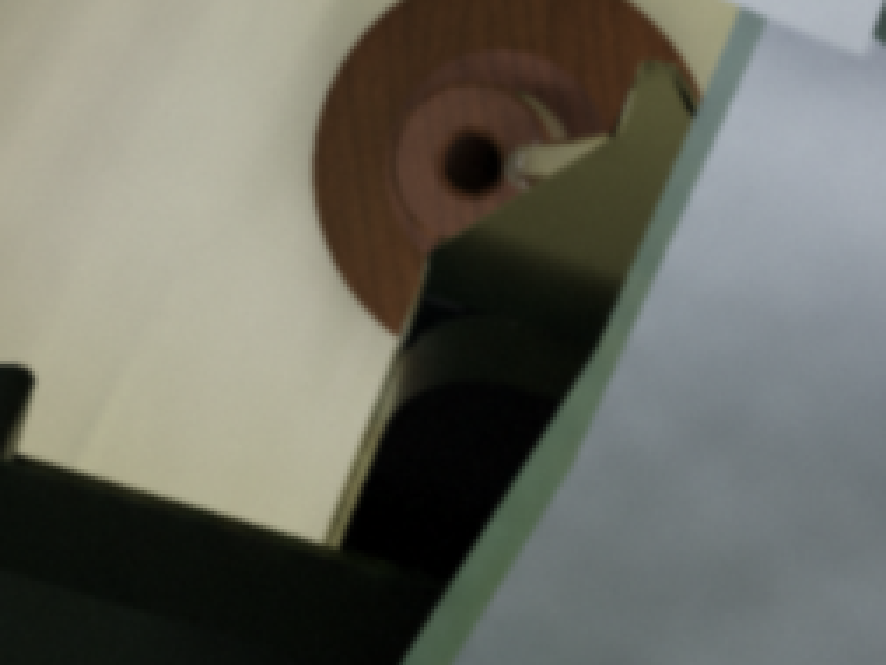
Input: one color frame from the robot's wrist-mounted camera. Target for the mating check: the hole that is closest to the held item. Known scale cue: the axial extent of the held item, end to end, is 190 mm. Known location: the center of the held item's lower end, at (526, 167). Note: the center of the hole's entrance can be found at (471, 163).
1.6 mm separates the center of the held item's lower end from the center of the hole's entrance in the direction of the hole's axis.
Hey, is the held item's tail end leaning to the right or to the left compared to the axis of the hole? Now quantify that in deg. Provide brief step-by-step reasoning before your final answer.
Leading end at (526, 167)
30 mm back along its center line: (552, 167)
If it were straight, that would be at (504, 166)
The difference has a component of 47.1 px to the right
At about 7.1 px/mm, that's 47.1 / 7.1 = 6.6 mm
Its tail end leans asin(6.6 / 30) = 13° that way, so its leading end points to the left
Answer: Right, 13°

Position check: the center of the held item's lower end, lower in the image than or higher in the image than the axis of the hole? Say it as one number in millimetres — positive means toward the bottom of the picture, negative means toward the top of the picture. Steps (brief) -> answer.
Leading end at (526, 167), hole at (471, 163)
Gap along the axis ≈ 1.6 mm
Pushed straight in, it lands at (527, 167)
Its miss has a component of 4.6 px toward the bottom of the picture
Scale that way ≈ 6.52 px/mm
Offset = 4.6 / 6.52 = 0.7 mm
Answer: 0.7
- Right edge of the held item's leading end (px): (547, 167)
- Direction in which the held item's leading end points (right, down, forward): [-0.12, 0.18, 0.98]
